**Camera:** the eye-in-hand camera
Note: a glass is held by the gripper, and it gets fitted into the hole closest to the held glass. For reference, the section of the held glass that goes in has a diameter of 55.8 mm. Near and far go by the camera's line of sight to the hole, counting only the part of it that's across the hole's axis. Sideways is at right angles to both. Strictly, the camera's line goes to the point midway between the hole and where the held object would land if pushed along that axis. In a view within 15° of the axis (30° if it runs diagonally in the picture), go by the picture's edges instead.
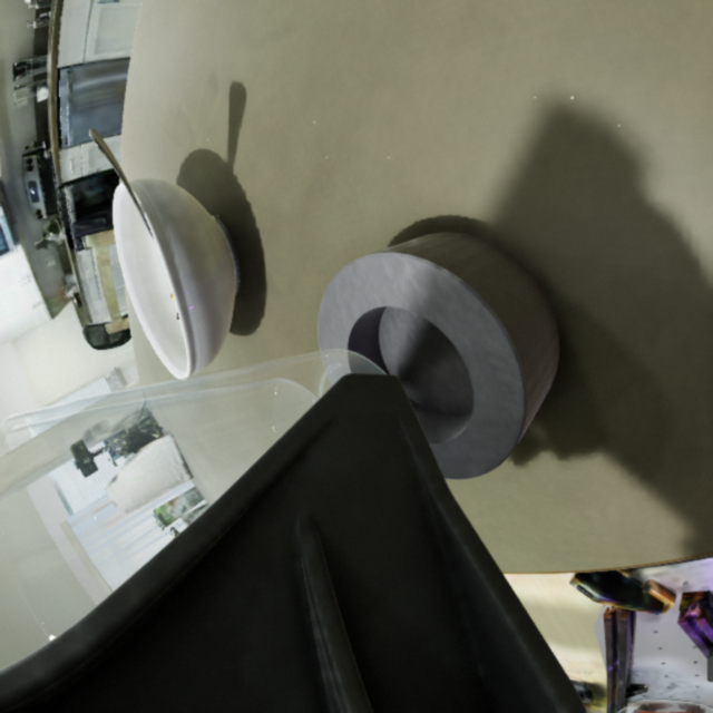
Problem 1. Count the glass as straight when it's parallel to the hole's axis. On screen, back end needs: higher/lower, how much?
Lower, 7°
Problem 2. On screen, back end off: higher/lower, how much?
Higher, 7°
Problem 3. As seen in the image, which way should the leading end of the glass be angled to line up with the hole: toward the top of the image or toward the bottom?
top
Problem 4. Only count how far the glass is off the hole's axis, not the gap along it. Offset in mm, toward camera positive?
9.3 mm
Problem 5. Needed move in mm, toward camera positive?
-9.3 mm
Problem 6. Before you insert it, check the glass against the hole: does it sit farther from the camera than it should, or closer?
Closer
